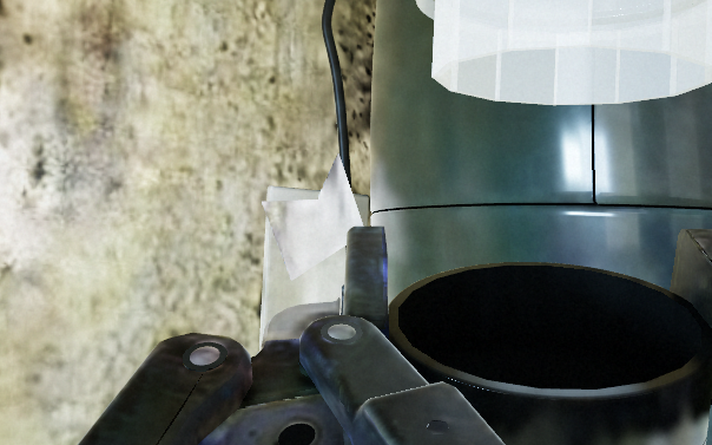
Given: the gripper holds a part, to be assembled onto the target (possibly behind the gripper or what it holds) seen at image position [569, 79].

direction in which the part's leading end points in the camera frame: [-0.03, -0.95, -0.33]
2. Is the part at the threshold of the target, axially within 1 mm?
no
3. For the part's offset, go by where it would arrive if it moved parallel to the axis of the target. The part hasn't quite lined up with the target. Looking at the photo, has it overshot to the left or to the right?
It has overshot to the left.
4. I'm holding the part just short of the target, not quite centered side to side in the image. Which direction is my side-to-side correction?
Rightward.
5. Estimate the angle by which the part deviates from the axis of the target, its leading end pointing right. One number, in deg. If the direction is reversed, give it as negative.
1
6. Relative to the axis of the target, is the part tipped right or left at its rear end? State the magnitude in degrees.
1 degree left
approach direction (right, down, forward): [0.05, -1.00, 0.03]
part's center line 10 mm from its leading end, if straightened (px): [541, 376]
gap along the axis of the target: 42.5 mm
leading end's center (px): [544, 317]
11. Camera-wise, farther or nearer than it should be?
Nearer
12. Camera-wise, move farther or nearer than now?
Farther
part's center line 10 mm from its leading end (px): [541, 369]
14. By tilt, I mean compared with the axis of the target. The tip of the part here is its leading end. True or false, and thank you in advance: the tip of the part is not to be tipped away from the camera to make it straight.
False
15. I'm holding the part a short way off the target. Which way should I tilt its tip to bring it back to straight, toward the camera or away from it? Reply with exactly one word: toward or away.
away
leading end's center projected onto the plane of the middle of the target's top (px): [554, 72]
